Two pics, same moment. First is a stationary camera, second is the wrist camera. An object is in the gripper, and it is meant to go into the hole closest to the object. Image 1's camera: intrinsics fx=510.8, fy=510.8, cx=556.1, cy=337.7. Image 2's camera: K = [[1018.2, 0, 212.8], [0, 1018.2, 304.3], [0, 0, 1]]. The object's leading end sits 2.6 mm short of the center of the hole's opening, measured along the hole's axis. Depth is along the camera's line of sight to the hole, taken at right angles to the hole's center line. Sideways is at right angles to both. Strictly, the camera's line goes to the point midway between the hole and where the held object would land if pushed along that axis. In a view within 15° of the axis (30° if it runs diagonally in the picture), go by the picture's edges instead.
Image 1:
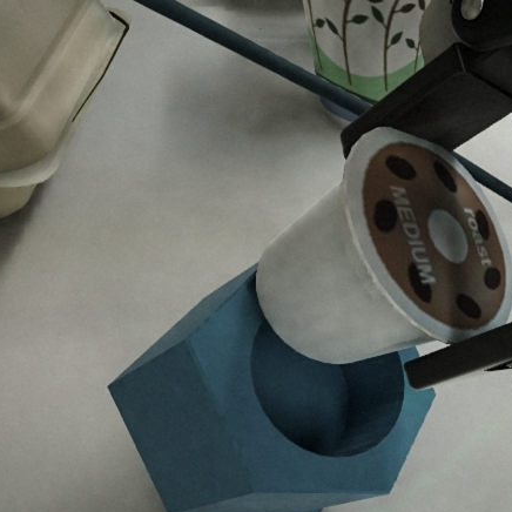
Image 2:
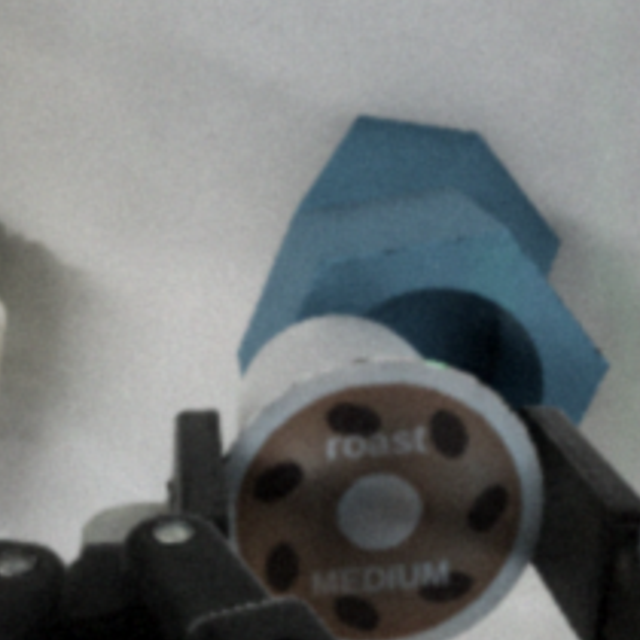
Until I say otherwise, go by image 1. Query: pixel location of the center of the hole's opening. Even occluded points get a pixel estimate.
(337, 372)
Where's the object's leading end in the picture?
(323, 298)
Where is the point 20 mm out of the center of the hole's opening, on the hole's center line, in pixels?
(387, 351)
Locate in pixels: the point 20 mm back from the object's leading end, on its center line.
(373, 272)
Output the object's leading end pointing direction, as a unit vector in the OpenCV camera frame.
[-0.83, 0.28, 0.47]
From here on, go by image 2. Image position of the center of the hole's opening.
(430, 397)
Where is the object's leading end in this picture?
(331, 404)
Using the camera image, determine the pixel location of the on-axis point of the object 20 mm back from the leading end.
(350, 449)
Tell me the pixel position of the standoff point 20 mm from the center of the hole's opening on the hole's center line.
(458, 441)
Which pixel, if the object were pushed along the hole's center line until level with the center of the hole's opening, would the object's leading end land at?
(329, 398)
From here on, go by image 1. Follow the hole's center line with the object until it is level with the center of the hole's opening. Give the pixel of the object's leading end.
(317, 301)
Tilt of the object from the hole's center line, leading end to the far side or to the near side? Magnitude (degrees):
1° to the near side
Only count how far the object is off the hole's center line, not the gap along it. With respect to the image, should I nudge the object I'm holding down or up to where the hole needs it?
down
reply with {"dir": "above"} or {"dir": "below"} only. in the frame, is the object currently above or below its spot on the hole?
{"dir": "above"}
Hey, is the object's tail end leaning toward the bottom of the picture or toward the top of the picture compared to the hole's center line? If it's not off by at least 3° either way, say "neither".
neither
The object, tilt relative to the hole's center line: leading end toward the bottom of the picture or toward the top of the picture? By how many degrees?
1° up
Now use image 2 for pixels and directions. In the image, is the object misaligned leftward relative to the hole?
Yes
